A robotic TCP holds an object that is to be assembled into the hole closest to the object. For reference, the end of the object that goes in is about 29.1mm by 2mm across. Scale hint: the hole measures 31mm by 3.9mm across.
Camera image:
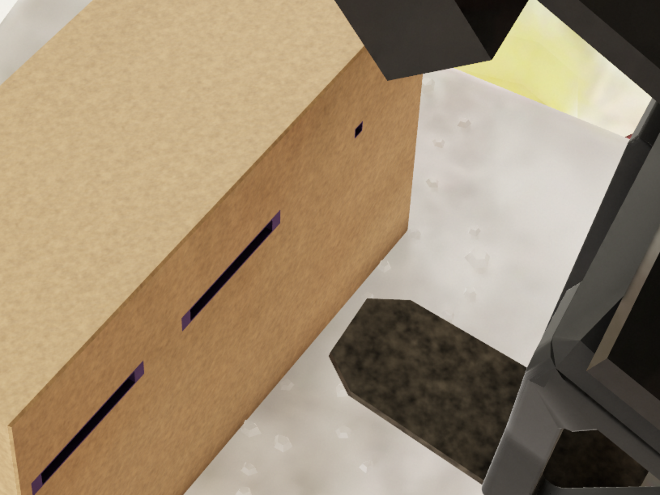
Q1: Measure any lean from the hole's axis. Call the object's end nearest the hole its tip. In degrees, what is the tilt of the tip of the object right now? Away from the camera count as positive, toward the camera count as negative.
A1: -14.0°
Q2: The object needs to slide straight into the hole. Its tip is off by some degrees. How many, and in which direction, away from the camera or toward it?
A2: 14.0 degrees, toward the camera.
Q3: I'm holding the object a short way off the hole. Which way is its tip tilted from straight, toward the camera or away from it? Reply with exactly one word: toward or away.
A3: toward
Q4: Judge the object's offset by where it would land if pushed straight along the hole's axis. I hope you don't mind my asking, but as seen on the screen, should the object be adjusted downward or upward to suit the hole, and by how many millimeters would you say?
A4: Downward, 0.9 mm
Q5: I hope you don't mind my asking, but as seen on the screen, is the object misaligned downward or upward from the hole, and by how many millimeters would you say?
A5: Upward, 0.9 mm
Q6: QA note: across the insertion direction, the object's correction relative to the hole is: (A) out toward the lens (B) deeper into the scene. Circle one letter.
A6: B
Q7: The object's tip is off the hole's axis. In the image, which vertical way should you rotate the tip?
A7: Down
